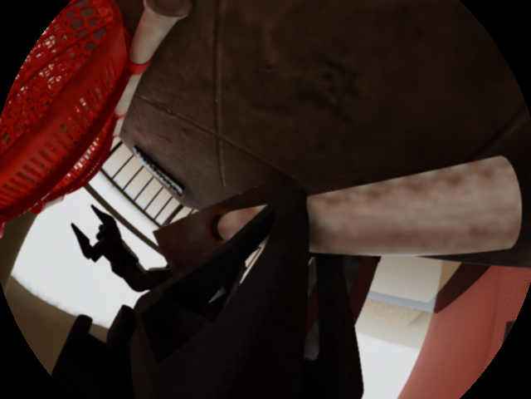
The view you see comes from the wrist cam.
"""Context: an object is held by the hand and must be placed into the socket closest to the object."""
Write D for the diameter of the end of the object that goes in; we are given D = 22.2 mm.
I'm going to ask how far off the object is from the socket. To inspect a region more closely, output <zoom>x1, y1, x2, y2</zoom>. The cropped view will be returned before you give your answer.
<zoom>170, 180, 270, 280</zoom>
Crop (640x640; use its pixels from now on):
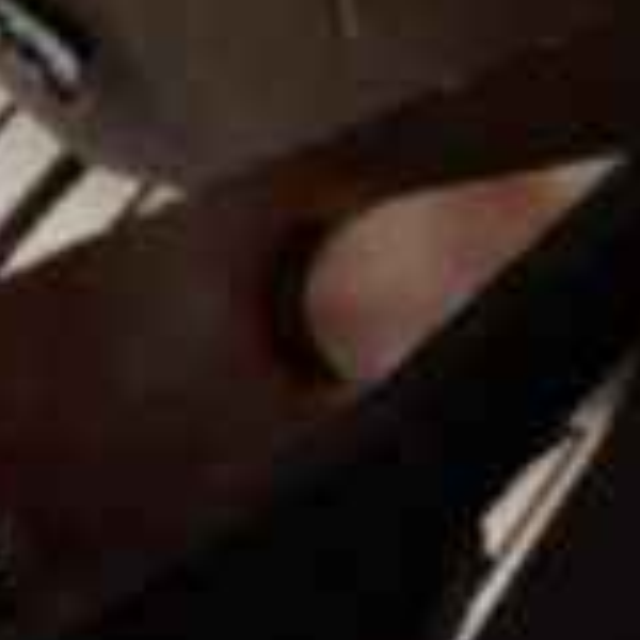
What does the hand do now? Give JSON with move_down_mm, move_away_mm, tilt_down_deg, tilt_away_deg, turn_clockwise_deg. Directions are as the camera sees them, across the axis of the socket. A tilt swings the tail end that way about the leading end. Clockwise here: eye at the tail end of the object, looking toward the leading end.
{"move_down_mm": -0.2, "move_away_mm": -1.7, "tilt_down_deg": 0, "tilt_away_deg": -5, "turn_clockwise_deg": 0}
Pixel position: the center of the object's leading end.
[379, 300]
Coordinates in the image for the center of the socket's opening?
[356, 299]
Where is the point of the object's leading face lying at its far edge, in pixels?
[453, 299]
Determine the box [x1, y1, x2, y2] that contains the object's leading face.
[302, 216, 452, 384]
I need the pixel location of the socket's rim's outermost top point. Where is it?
[354, 193]
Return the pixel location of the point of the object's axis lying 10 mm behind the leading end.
[422, 299]
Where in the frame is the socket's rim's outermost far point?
[452, 297]
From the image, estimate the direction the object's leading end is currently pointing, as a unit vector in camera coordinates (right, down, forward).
[-0.61, 0.13, 0.78]
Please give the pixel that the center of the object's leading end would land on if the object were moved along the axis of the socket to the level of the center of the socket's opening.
[371, 300]
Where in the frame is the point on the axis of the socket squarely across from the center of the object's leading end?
[365, 299]
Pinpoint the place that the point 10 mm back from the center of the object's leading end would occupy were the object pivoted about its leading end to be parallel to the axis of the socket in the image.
[414, 300]
